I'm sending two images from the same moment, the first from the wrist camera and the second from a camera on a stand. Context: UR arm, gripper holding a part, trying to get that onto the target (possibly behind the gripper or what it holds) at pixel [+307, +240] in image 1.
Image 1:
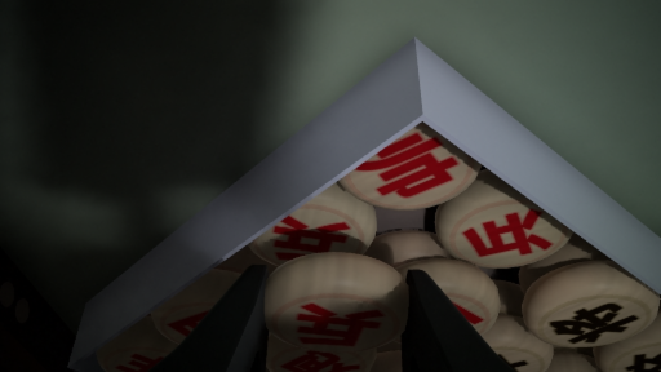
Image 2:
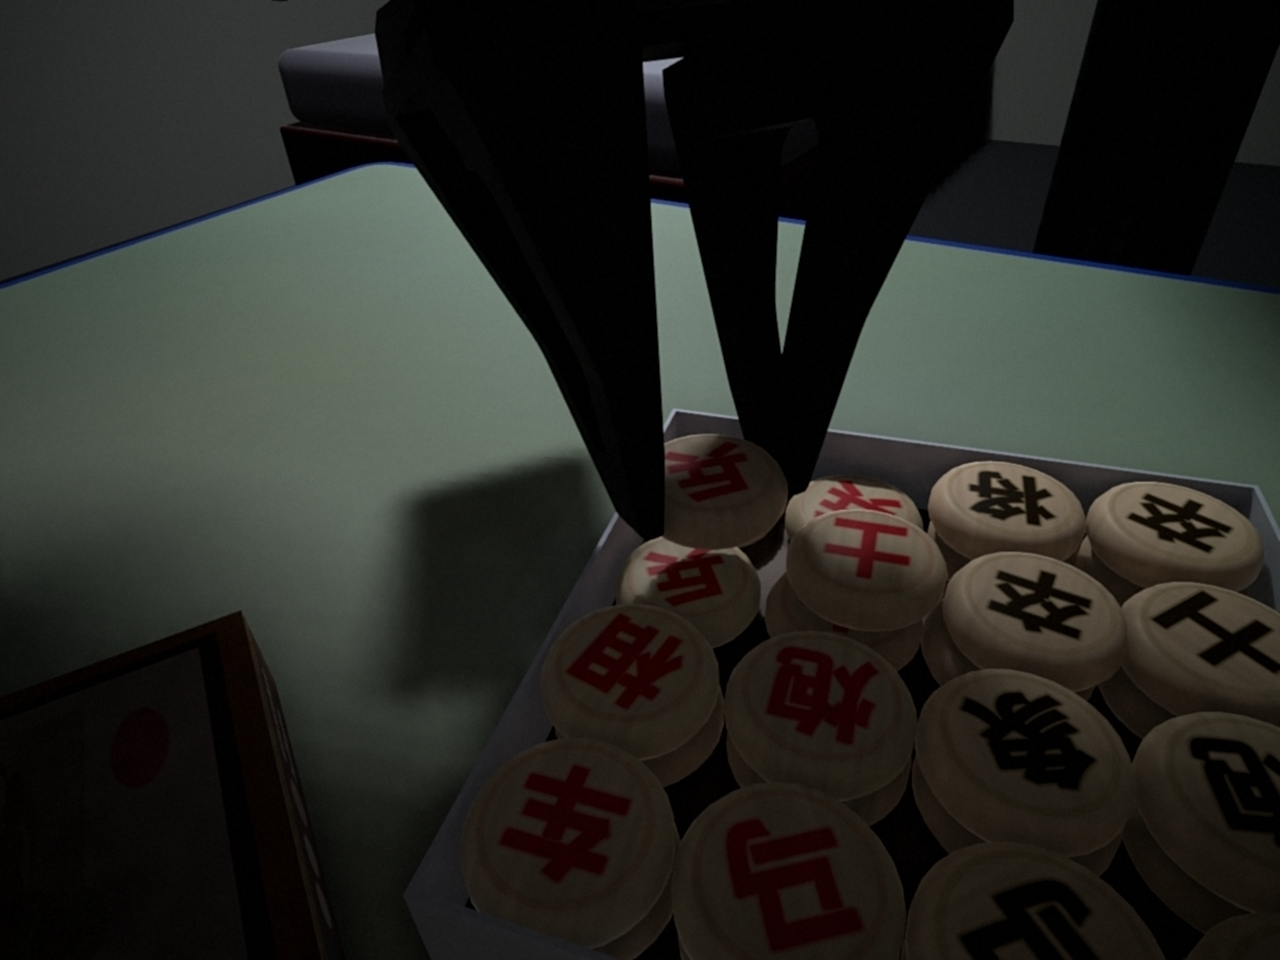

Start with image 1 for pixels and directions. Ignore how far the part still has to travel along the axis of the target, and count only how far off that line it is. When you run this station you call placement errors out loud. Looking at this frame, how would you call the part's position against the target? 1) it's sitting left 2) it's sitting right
2
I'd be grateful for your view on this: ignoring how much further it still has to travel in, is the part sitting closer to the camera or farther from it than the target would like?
closer
